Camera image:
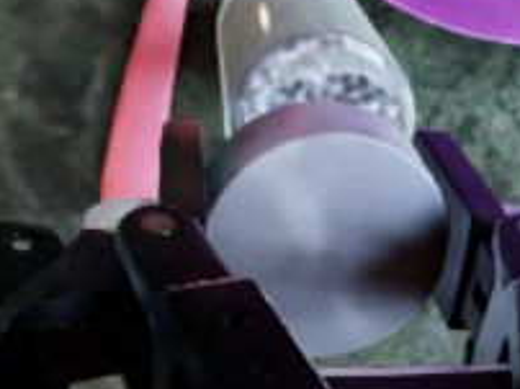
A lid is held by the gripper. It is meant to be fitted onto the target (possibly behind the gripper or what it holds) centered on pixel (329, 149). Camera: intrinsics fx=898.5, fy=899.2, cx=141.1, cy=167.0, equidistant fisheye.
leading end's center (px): [313, 212]
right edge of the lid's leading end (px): [426, 176]
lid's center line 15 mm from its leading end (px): [326, 254]
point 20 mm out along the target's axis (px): [344, 193]
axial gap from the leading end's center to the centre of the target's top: 26 mm
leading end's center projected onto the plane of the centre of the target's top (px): [297, 152]
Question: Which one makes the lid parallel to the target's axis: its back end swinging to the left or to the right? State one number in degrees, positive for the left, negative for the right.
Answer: 2
